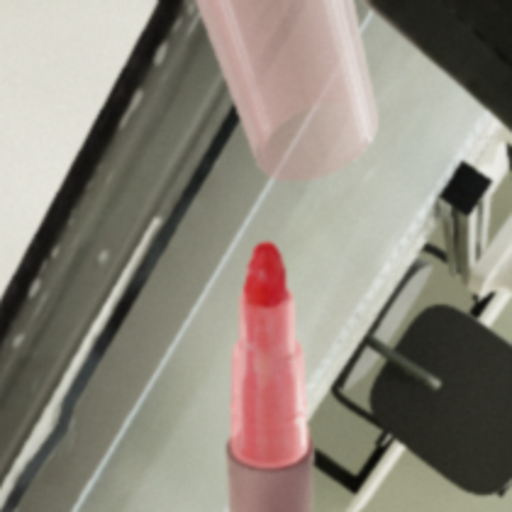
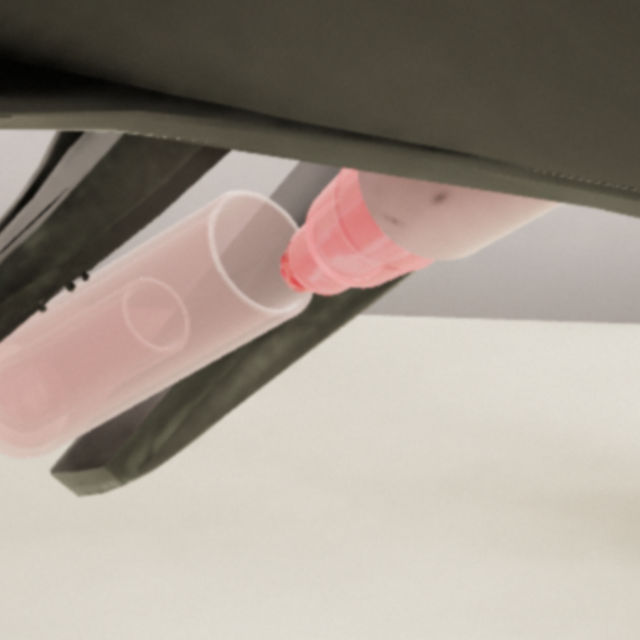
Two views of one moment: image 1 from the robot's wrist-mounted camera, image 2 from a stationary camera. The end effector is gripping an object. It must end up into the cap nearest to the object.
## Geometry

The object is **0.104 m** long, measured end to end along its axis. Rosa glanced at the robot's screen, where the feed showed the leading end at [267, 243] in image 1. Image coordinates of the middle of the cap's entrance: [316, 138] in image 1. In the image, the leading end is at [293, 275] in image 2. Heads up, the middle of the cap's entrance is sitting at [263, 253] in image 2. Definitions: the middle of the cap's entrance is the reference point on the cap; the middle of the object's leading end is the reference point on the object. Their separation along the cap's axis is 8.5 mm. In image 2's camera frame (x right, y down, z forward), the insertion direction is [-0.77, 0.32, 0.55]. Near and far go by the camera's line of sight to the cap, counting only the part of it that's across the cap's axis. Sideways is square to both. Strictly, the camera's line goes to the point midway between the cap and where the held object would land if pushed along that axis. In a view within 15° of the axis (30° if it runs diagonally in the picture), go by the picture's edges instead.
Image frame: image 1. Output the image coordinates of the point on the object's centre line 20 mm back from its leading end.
[269, 403]
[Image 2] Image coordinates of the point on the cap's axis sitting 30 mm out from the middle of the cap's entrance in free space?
[507, 111]
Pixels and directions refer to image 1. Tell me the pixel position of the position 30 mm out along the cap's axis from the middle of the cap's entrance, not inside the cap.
[377, 349]
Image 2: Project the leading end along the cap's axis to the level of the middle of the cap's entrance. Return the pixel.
[228, 311]
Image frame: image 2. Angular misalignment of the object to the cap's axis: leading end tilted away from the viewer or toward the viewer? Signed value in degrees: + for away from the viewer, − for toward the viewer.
23
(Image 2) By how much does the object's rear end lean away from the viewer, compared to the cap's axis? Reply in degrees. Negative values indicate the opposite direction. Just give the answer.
-23
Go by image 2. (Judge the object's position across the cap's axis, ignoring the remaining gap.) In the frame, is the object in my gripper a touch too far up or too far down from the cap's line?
down
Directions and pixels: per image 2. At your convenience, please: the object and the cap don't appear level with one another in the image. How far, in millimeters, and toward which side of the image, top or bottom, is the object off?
Toward the bottom, 2.9 mm
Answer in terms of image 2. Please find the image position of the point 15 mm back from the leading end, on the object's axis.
[364, 225]
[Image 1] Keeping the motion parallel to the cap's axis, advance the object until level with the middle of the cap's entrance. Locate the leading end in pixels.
[241, 175]
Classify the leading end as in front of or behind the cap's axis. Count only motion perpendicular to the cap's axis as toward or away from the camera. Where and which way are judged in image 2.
in front
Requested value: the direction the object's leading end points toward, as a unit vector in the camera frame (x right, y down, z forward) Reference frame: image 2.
[-0.52, 0.19, 0.84]
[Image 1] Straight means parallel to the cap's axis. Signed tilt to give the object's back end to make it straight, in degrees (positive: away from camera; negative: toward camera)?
+14°
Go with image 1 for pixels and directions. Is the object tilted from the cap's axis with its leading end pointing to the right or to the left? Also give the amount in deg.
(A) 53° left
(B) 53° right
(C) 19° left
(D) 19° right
D
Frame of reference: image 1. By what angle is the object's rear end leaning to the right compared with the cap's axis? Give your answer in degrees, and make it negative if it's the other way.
-19
